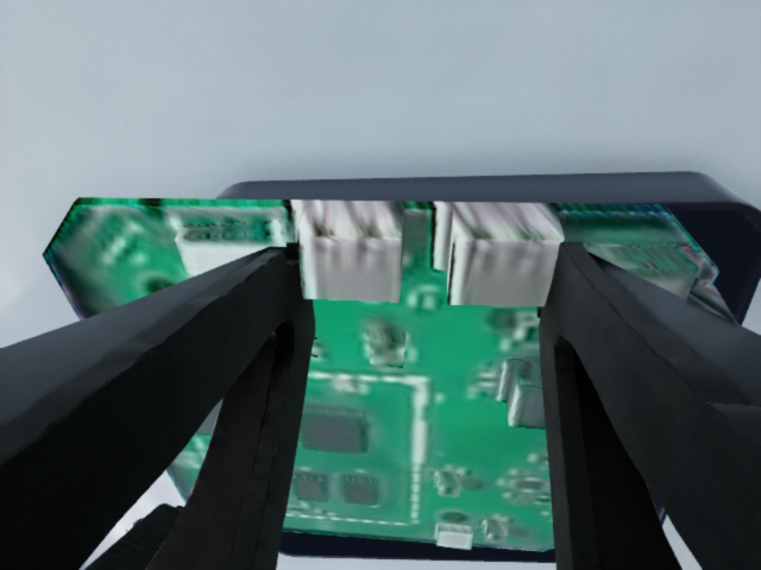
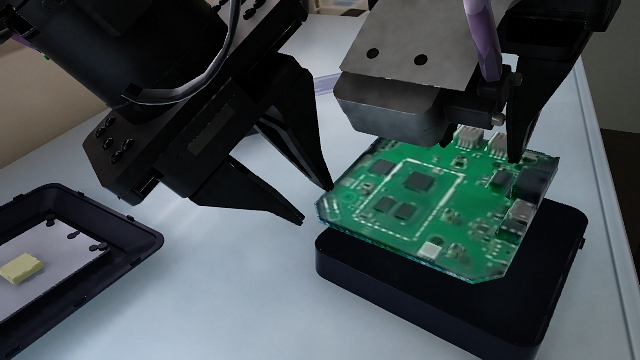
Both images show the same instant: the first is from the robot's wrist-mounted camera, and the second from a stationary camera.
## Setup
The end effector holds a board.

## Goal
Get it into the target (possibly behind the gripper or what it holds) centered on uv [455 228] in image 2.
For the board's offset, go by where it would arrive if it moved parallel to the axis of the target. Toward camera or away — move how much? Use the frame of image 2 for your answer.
18.5 mm toward the camera.

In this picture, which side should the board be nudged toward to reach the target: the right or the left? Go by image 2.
It should be nudged toward the right.

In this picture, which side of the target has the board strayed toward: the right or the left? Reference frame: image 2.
It has strayed toward the left.

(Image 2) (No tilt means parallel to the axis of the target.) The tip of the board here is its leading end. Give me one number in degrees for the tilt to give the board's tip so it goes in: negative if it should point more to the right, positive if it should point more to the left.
+6°

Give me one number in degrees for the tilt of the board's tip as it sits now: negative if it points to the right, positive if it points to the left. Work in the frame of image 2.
-6°

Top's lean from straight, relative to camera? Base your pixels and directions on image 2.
7° toward the camera.
